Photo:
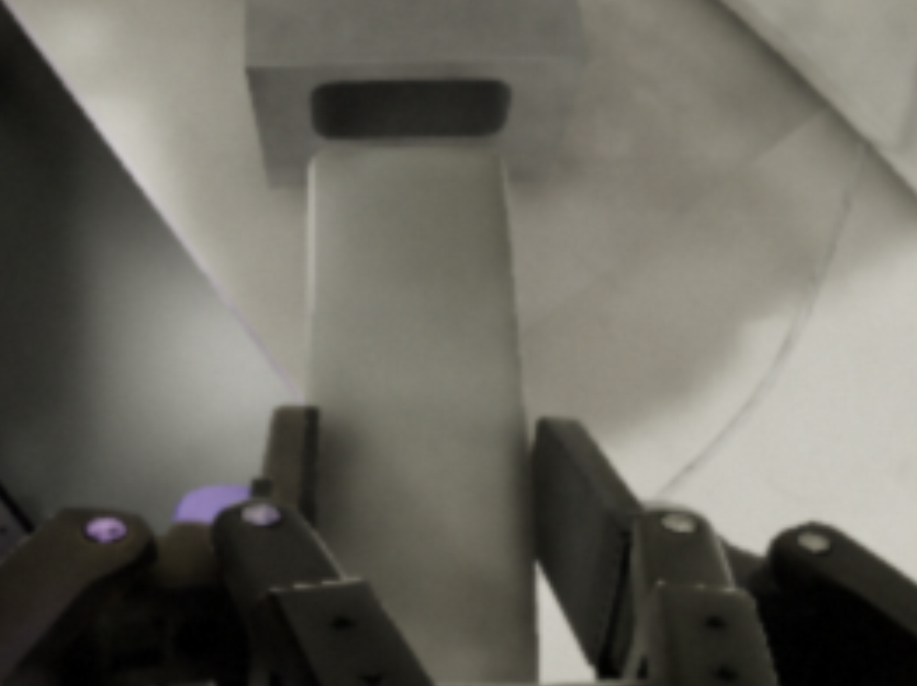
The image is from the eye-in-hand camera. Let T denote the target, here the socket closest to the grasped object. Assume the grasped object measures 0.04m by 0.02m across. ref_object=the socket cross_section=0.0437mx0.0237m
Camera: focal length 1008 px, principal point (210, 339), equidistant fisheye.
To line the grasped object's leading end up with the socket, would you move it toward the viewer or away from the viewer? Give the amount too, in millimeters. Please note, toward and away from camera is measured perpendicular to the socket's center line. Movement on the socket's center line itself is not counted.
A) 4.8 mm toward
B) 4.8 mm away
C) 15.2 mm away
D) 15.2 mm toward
B

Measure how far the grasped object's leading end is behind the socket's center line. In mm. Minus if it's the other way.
-4.8

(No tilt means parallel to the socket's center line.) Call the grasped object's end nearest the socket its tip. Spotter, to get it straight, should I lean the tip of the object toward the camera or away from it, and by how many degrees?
Toward the camera, 6°

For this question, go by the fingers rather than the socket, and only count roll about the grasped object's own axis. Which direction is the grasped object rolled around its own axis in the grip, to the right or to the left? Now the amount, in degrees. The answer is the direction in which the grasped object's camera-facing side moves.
left, 7 degrees

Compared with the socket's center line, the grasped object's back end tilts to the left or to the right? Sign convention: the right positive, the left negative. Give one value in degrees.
0
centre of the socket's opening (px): (410, 110)
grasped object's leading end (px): (405, 166)
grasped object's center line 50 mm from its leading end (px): (414, 390)
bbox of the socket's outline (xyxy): [307, 78, 515, 140]
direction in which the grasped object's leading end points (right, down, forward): [0.06, -0.90, 0.43]
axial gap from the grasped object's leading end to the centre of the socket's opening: 16.7 mm
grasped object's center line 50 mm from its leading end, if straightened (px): (416, 399)
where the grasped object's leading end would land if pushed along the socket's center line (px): (401, 98)
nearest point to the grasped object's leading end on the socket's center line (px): (415, 176)
